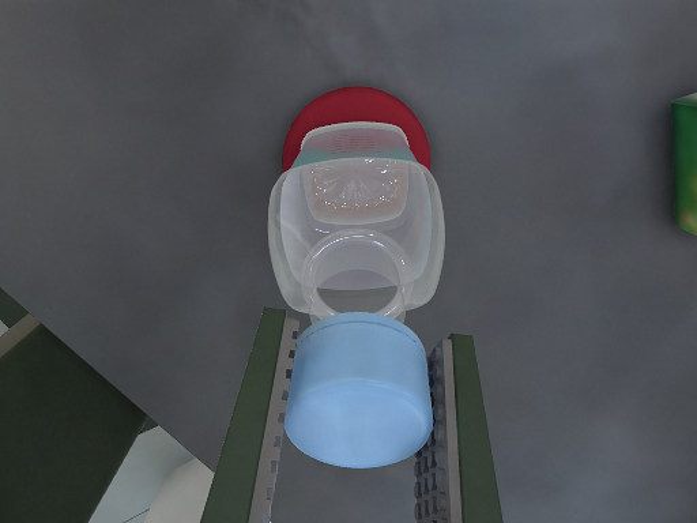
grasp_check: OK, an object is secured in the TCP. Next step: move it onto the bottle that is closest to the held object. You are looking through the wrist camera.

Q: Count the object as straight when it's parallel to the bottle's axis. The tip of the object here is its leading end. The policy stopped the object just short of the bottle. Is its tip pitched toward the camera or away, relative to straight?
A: Its tip is pitched toward the camera.
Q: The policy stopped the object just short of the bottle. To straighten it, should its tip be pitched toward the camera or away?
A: Its tip should be pitched away from the camera.
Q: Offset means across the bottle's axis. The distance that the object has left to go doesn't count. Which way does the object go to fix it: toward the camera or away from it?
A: Toward the camera, 5.0 mm.
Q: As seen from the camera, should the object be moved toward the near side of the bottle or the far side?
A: near
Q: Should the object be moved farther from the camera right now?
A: No
